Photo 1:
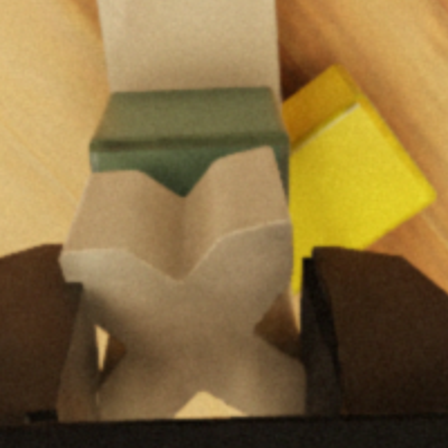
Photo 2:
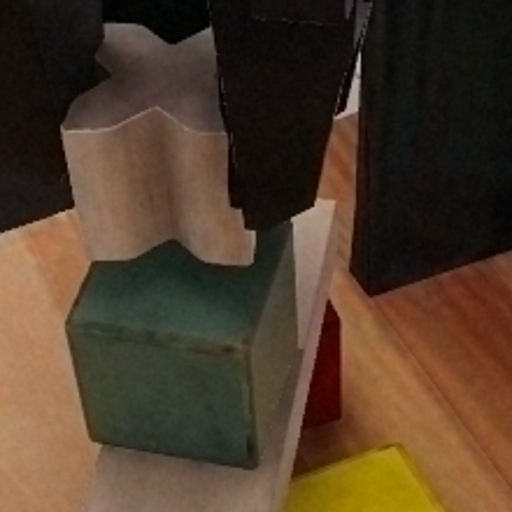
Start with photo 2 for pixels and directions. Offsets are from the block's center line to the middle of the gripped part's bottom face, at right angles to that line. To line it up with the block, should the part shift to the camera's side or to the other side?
the camera's side

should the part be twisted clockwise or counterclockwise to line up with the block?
clockwise

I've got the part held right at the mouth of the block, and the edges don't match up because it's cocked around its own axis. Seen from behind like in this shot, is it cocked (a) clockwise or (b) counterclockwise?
b

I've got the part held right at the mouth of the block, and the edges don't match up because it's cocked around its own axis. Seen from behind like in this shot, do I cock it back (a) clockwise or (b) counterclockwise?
a

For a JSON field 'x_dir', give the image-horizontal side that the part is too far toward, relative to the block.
right

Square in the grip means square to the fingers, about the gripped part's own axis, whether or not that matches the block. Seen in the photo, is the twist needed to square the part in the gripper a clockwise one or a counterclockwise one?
It's a clockwise twist.

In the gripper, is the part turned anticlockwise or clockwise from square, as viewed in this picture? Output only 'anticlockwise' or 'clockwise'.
anticlockwise
